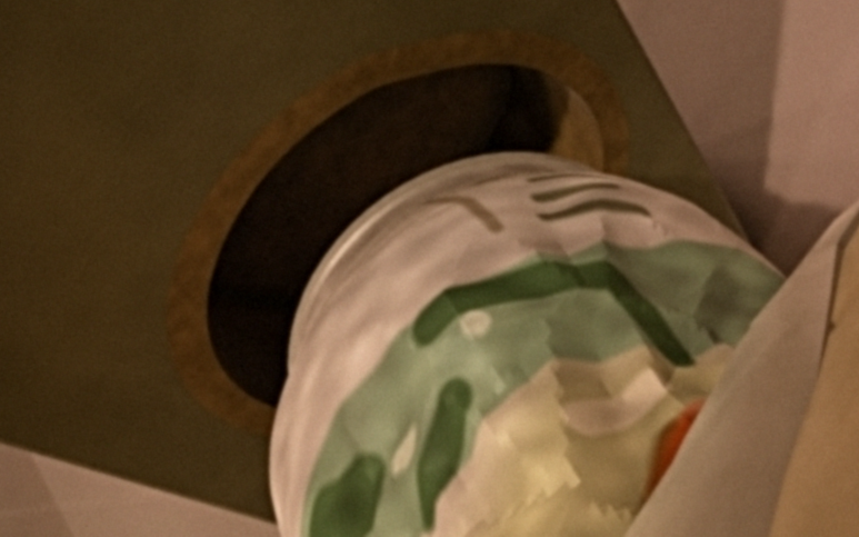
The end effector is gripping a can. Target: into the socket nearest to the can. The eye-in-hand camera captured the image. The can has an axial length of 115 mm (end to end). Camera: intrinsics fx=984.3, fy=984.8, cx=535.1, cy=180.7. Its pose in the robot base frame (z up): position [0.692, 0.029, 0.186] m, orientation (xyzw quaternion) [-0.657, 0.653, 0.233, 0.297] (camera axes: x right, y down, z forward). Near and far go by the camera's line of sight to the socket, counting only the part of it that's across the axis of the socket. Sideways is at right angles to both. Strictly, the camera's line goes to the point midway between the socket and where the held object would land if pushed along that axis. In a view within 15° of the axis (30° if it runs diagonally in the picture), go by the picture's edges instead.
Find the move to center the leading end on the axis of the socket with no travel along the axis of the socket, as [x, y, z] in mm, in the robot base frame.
[0.1, -0.1, -0.4]
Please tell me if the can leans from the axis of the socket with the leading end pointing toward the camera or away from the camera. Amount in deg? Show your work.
If it were straight, the can would be seen about 58° from end-on
It's seen about 38° from end-on
Its rear end leans 58 - 38 = 20° toward the camera, so its leading end points away from the camera
So: Away, 20°
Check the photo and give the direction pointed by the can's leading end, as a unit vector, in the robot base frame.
[0.44, 0.84, -0.31]
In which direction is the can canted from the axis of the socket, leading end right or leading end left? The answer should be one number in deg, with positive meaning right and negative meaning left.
3
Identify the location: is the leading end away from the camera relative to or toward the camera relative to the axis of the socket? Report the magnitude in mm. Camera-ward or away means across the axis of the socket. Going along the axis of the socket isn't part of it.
Toward, 0.3 mm
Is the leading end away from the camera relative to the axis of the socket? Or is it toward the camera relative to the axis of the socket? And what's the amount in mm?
Toward, 0.3 mm
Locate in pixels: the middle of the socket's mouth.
(425, 251)
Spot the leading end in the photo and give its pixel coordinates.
(489, 335)
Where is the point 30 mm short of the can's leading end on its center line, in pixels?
(578, 473)
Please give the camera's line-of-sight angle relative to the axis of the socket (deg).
52°
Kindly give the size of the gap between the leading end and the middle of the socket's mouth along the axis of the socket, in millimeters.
18.8 mm
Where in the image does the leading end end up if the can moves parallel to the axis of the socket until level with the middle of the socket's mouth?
(423, 251)
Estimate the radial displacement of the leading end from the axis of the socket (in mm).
0.4 mm
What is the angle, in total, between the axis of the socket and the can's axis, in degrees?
20°
